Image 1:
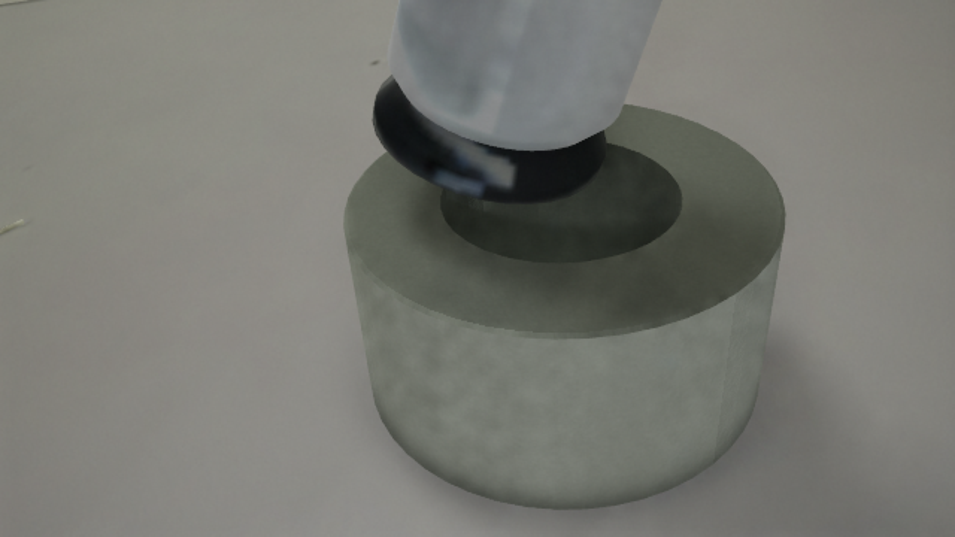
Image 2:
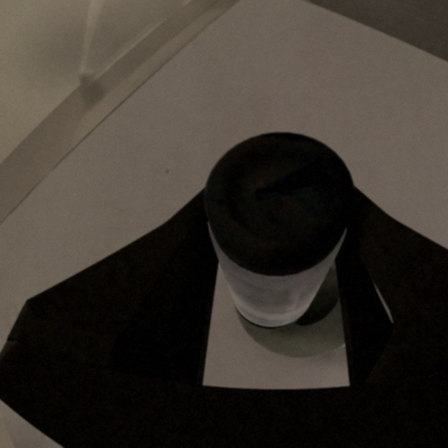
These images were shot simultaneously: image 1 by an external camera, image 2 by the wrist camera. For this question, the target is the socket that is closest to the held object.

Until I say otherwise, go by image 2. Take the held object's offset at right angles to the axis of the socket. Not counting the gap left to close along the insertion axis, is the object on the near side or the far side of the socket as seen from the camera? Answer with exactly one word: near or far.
far
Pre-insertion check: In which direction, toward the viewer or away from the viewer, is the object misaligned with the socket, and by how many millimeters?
Away from the viewer, 10.8 mm
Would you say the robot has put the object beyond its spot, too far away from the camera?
Yes
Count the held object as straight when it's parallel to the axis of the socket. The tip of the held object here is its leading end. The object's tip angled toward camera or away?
away
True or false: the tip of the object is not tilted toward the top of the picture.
True
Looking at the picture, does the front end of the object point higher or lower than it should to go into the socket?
lower
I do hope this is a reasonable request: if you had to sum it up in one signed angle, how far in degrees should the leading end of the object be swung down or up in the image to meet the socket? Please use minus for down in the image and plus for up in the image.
+10°
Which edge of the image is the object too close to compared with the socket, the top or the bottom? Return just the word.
bottom
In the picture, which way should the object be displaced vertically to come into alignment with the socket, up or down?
Up
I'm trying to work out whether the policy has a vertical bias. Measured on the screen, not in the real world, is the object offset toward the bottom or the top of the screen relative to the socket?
Bottom
